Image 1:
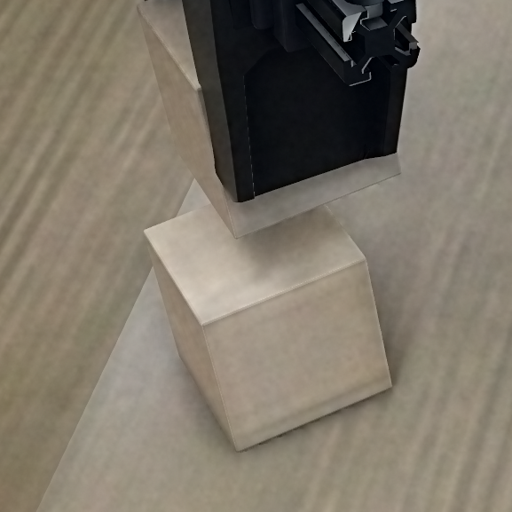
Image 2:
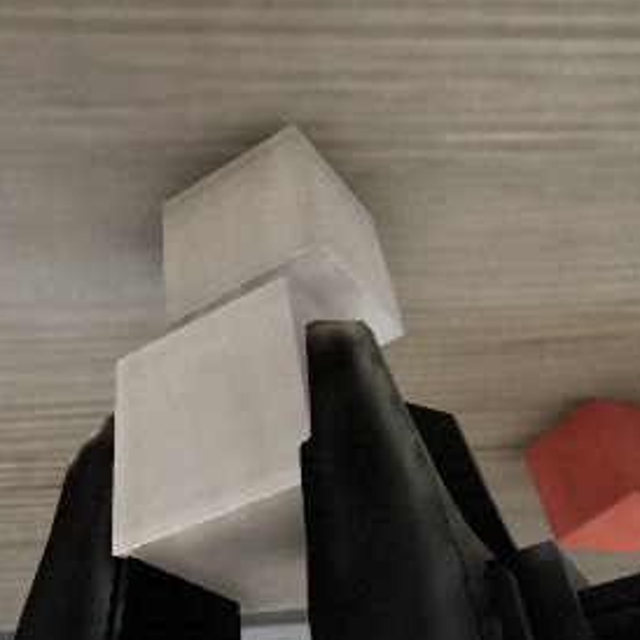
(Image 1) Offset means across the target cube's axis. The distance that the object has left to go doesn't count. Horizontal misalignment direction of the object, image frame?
right
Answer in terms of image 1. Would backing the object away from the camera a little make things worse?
Yes
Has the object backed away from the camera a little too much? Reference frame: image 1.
Yes
